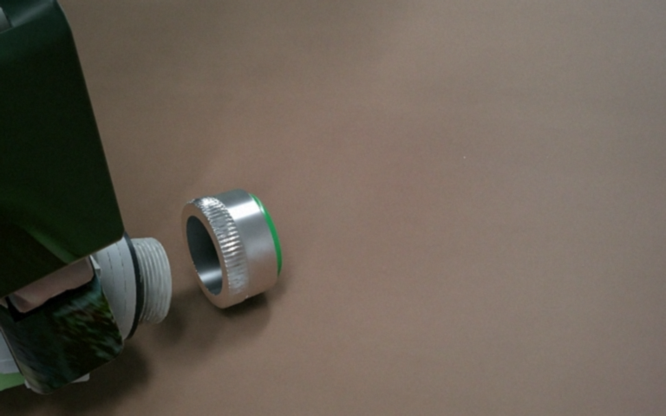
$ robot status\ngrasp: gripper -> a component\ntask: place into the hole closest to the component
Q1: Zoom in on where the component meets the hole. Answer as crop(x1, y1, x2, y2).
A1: crop(70, 190, 260, 380)
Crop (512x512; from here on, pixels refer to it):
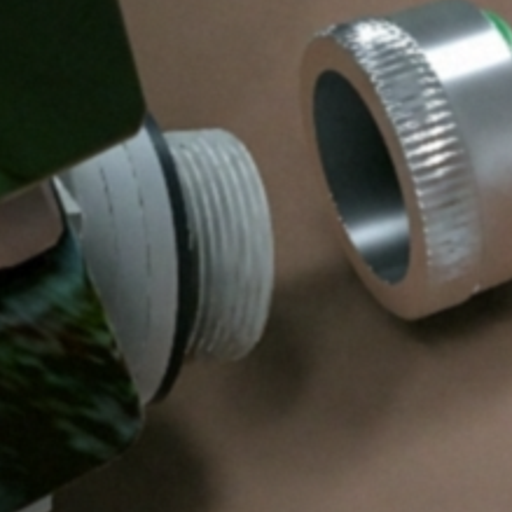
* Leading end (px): (228, 244)
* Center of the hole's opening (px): (360, 177)
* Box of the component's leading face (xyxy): [184, 128, 275, 359]
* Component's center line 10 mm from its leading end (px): (123, 253)
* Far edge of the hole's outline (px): (328, 188)
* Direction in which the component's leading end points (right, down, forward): [0.86, -0.05, 0.51]
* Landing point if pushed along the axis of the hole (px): (388, 189)
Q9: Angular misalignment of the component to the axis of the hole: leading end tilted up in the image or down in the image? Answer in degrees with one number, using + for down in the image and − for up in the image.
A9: +13
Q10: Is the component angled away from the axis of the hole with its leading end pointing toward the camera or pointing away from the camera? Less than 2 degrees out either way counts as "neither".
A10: Away
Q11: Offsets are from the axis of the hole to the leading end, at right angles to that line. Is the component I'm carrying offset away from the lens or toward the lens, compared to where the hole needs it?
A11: It's offset toward the lens.
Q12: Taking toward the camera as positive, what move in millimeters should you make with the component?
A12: -7 mm
